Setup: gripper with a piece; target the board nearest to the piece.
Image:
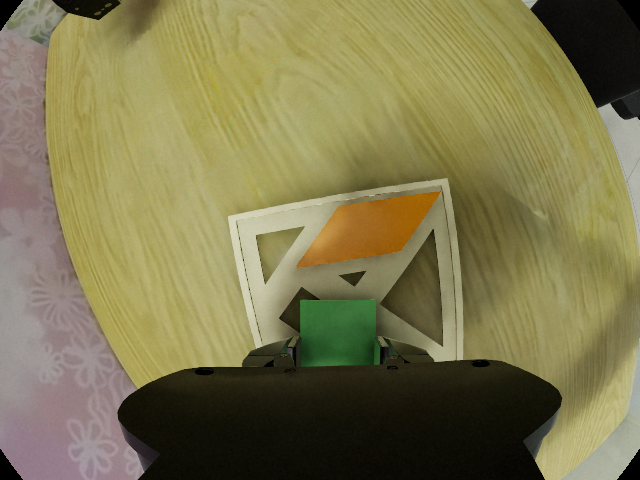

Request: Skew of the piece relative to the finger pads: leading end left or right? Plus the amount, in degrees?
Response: Hard to tell from this view: somewhere between 16° left and 43° right. A closer look or another angle would help.
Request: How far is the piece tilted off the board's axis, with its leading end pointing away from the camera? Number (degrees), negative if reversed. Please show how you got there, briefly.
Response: Leading end at (338, 336)
10 mm back along its center line: (338, 340)
If it were straight, that would be at (337, 344)
The difference has a component of 3.2 px closer to the camera
At about 1.64 px/mm, that's 3.2 / 1.64 = 2.0 mm
Its rear end leans asin(2.0 / 10) = 12° that way, so its leading end points farther from the camera
Answer: 12
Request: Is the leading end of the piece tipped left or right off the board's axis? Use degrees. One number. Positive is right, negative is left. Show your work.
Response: Leading end at (338, 336)
10 mm back along its center line: (338, 340)
If it were straight, that would be at (337, 344)
The difference has a component of 0.6 px right
At about 1.87 px/mm, that's 0.6 / 1.87 = 0.3 mm
Its rear end leans asin(0.3 / 10) = 2° that way, so its leading end points left
Answer: -2
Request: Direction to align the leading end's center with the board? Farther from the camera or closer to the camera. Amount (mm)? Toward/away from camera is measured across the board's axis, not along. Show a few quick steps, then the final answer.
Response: Leading end at (338, 336), board at (356, 307)
Gap along the axis ≈ 6.7 mm
Pushed straight on, it lands at (338, 332)
Its miss has a component of 22.8 px farther from the camera
Scale that way ≈ 1.57 px/mm
Offset = 22.8 / 1.57 = 14.5 mm
Answer: 14.5 mm closer
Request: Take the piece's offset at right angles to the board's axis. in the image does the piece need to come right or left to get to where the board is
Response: right
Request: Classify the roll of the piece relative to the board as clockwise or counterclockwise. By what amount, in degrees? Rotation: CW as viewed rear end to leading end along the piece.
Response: 9° clockwise
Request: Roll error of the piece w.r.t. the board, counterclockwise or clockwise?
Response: Clockwise
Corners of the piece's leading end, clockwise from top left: (300, 299), (375, 299), (374, 370), (301, 370)
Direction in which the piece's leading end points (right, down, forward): [0.06, 0.14, 0.99]
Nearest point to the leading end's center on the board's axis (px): (357, 311)
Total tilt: 11°
